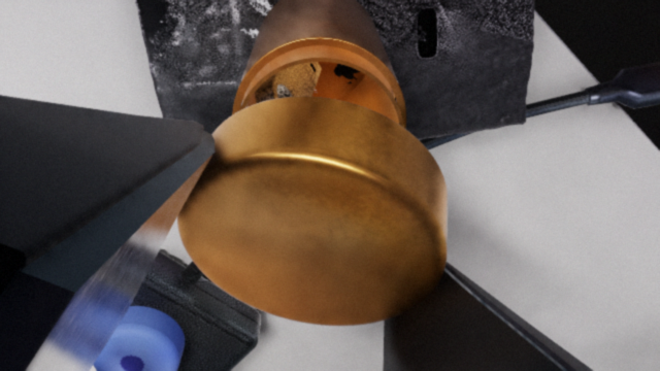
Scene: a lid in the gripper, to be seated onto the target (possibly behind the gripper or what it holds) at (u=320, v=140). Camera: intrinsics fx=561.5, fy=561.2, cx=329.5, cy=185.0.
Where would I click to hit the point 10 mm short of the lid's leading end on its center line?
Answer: (307, 254)

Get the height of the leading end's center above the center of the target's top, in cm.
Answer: 2.7 cm

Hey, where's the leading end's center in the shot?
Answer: (321, 196)

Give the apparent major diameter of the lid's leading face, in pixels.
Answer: 250 px

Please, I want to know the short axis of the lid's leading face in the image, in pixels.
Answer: 170 px

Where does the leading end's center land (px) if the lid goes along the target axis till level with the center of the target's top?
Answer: (320, 120)

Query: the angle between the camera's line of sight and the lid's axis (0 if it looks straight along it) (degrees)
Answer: 48 deg

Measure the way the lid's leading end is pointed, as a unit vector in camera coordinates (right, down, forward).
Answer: [0.16, -0.71, 0.69]

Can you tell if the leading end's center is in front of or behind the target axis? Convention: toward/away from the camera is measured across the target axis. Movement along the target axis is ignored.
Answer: in front

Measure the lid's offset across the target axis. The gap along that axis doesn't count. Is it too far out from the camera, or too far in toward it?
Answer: Too far in toward the camera, 4 mm.

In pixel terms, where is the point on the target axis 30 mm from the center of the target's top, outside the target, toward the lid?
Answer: (321, 234)

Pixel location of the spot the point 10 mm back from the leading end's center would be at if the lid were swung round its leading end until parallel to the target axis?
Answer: (322, 238)

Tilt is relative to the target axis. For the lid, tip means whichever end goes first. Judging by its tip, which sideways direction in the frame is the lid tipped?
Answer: Right

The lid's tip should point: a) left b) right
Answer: a

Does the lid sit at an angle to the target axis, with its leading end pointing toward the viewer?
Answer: yes

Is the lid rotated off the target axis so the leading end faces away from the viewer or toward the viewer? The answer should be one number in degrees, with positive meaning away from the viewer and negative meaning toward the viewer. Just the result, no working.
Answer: -17
